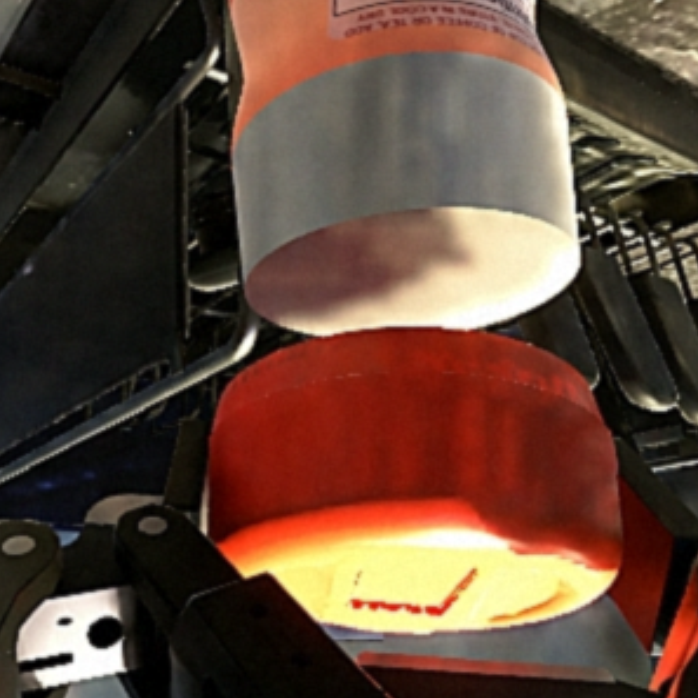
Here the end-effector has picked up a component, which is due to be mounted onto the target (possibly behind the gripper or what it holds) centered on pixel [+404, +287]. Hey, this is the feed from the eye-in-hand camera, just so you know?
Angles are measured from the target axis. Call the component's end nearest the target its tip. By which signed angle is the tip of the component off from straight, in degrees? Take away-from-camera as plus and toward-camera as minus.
+13°
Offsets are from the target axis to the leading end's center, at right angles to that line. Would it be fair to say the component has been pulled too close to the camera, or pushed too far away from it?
pushed
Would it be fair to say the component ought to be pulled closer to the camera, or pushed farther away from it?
pulled
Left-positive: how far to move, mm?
-3.9 mm
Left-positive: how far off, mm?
3.9 mm
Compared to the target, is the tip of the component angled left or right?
Right.
